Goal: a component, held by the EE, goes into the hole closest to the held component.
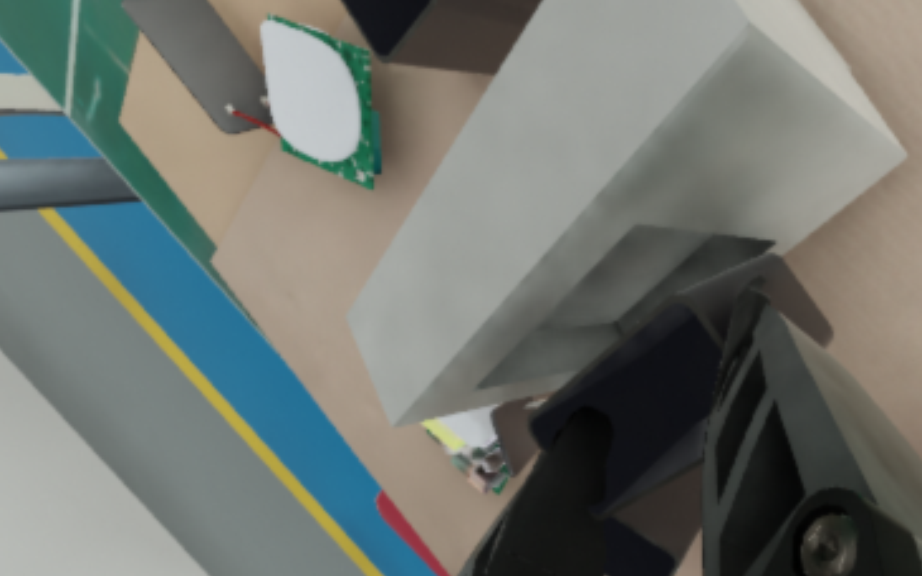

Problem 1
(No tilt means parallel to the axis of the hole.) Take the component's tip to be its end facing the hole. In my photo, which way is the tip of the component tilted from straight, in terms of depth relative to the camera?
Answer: Toward the camera
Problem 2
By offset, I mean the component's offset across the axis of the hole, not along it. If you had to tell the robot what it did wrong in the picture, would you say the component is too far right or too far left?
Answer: I'd say it's too far right.
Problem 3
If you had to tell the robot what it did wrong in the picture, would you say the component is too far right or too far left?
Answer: I'd say it's too far right.
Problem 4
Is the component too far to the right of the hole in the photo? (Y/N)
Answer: Y
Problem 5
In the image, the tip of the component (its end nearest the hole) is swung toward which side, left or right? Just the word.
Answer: left
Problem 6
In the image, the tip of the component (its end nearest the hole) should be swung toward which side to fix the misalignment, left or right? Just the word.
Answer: right
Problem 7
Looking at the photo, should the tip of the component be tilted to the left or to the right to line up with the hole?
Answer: To the right.
